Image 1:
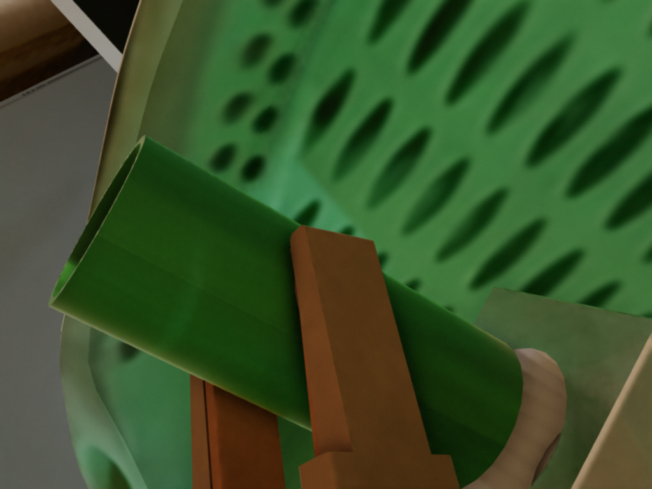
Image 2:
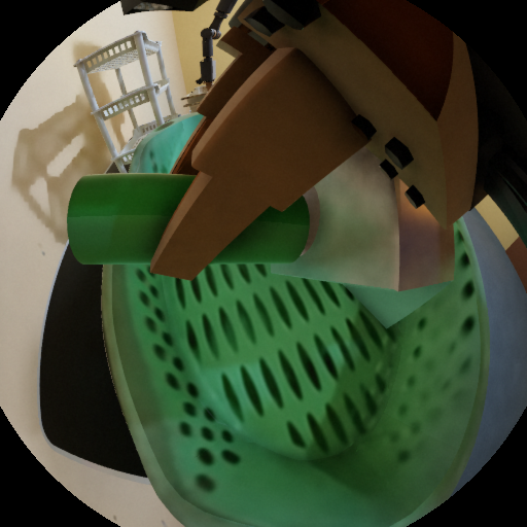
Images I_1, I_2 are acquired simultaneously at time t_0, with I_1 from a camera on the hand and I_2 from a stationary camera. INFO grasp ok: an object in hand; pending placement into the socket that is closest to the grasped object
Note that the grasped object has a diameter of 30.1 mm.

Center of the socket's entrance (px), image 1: (496, 427)
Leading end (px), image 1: (464, 412)
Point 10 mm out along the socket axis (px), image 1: (456, 403)
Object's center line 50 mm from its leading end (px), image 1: (237, 293)
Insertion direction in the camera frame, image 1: [0.79, 0.52, 0.33]
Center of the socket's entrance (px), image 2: (296, 217)
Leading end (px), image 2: (287, 226)
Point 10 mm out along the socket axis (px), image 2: (274, 214)
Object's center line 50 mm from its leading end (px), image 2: (155, 218)
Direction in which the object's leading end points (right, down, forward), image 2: [0.91, 0.00, 0.41]
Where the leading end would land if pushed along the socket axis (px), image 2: (297, 227)
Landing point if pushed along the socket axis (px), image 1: (482, 423)

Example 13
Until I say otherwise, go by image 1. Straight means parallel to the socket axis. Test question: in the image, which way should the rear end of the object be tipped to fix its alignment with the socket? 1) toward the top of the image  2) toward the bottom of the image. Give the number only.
1

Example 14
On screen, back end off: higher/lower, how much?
Lower, 3.0°

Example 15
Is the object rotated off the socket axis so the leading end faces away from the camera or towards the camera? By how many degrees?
Towards, 0.1 degrees

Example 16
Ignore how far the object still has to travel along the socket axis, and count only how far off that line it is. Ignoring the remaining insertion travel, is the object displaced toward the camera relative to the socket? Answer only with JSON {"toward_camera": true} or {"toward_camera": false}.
{"toward_camera": false}

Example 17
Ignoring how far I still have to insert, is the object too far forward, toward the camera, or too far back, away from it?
It's too far back.

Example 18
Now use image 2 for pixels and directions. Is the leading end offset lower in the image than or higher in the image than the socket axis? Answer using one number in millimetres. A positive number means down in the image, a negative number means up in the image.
4.1

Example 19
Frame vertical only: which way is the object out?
Toward the bottom
